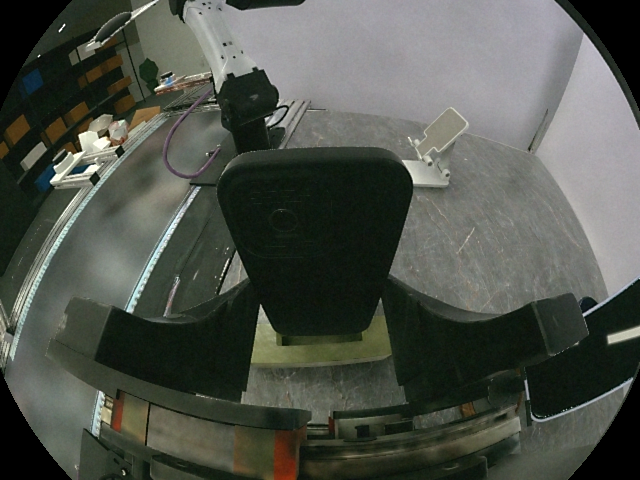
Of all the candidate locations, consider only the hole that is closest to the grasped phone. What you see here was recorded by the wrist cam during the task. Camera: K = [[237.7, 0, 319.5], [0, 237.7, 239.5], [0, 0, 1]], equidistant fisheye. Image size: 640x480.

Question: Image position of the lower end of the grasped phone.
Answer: (321, 329)
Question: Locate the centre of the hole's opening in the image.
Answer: (321, 335)
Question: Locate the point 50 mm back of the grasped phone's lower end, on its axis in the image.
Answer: (319, 301)
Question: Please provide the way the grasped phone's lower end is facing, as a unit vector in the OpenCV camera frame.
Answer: [0.03, 0.69, 0.72]
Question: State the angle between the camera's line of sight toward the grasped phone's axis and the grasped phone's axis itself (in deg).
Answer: 22°
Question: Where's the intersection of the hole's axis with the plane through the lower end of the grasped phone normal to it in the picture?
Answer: (321, 332)
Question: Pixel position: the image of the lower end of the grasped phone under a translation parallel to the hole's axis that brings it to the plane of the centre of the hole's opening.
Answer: (321, 332)
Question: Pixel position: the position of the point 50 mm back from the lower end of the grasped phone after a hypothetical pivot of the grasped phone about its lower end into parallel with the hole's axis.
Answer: (320, 310)
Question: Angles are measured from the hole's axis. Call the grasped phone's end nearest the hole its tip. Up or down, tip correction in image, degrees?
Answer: Up 7°
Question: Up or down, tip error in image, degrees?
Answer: Down 7°
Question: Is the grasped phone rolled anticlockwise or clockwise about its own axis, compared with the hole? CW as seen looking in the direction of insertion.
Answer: Clockwise
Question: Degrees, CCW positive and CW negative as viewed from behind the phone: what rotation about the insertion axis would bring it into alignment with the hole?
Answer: 2°
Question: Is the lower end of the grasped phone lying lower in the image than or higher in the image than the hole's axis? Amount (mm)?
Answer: Higher, 2.8 mm
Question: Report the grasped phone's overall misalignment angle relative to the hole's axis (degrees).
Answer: 7°
